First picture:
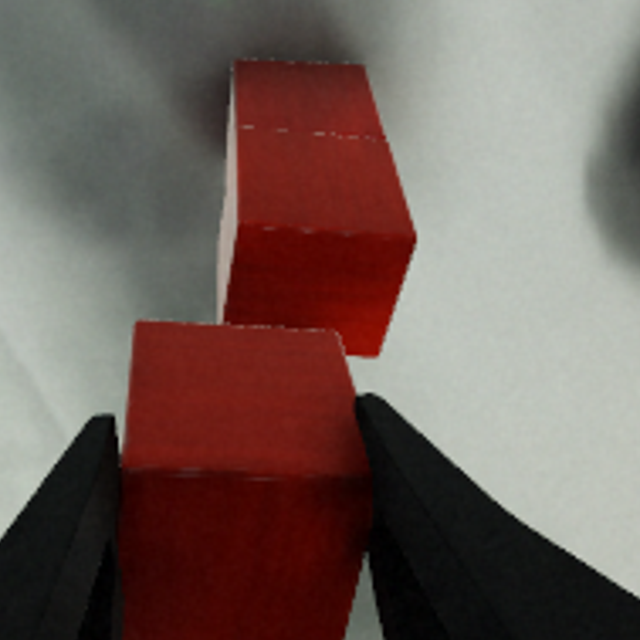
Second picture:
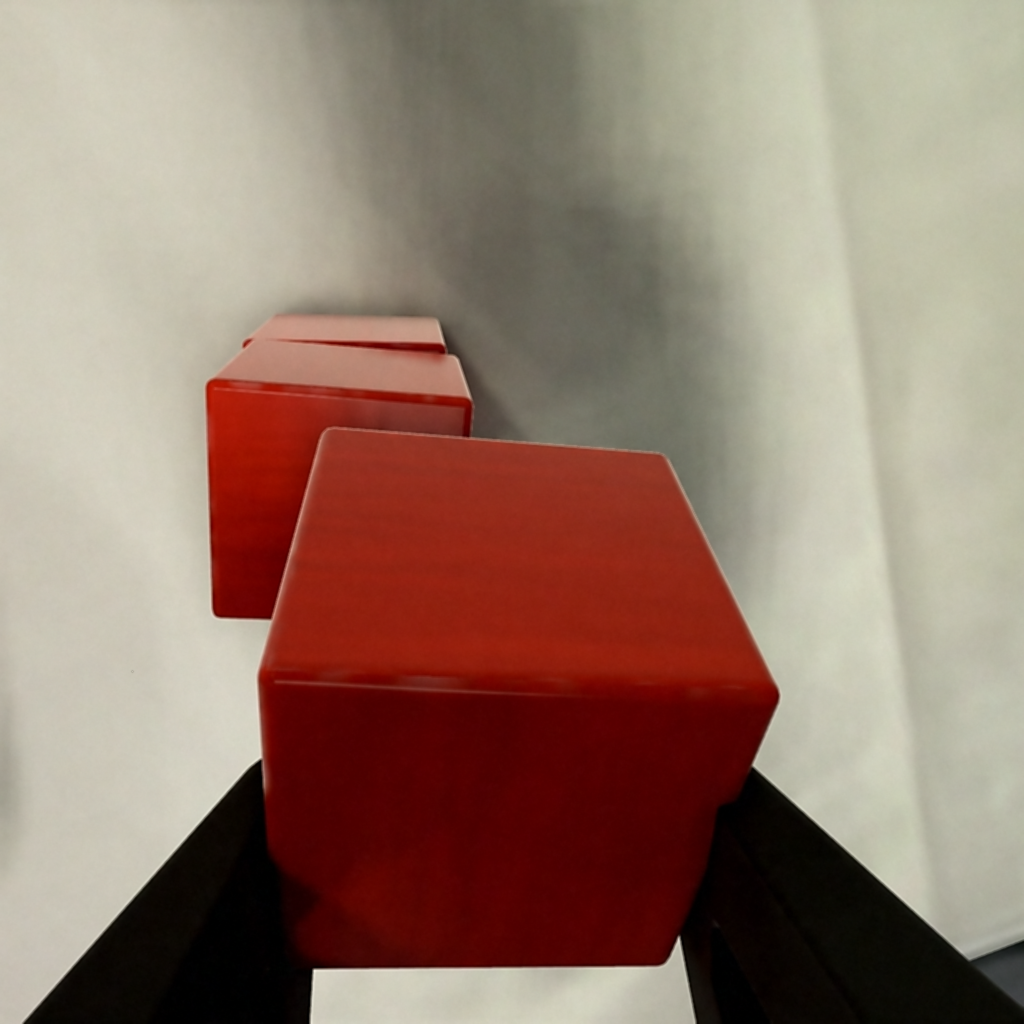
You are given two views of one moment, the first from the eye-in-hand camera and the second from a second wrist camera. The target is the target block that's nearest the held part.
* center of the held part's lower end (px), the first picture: (226, 405)
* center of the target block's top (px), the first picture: (313, 297)
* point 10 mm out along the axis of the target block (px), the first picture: (319, 338)
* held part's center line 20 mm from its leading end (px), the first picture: (234, 502)
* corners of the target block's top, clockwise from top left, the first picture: (237, 222), (421, 238), (379, 362), (217, 350)
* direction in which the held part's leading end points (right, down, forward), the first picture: [-0.07, -0.41, 0.91]
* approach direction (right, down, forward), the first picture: [-0.02, -0.59, 0.81]
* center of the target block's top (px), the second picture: (338, 513)
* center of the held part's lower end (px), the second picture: (481, 574)
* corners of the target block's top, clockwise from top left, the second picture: (202, 378), (476, 398), (455, 629), (209, 622)
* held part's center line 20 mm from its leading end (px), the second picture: (492, 728)
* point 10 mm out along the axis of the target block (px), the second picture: (332, 545)
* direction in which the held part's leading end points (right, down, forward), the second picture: [-0.07, -0.55, 0.83]
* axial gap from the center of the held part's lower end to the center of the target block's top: 23 mm
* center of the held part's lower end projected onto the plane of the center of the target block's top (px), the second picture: (465, 497)
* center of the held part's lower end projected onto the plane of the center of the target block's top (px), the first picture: (225, 302)
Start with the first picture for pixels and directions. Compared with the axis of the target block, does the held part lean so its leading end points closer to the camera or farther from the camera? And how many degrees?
12 deg farther
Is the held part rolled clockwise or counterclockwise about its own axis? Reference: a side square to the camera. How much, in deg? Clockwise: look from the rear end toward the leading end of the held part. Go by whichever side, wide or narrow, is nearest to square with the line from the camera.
10 deg clockwise
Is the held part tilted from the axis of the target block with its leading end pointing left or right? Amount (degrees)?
4 deg left
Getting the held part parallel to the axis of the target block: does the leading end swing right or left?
right
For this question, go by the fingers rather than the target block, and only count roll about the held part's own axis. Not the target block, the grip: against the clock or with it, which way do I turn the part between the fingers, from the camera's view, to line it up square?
against
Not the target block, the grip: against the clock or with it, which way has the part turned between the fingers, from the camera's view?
with
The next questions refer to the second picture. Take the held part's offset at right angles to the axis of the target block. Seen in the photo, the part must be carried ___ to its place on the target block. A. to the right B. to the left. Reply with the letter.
B
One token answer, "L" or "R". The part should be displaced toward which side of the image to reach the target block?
L
